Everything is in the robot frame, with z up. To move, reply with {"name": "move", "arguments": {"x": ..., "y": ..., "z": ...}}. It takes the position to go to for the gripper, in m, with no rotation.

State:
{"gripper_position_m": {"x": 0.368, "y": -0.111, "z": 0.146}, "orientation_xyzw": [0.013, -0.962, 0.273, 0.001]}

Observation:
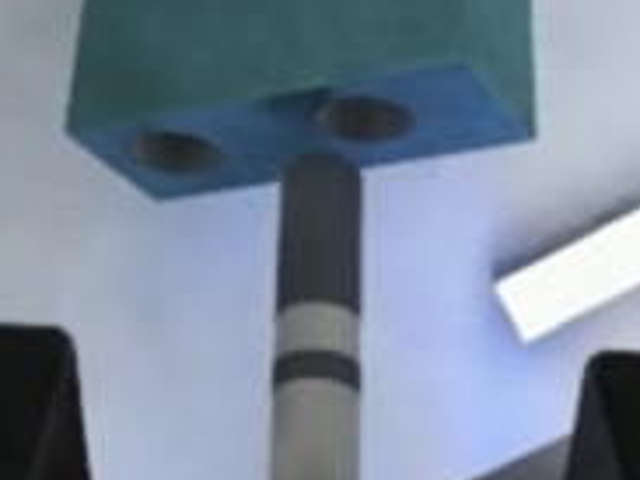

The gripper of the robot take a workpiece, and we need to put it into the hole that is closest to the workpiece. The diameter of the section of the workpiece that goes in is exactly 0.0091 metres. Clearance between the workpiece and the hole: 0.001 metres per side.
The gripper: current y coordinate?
-0.111
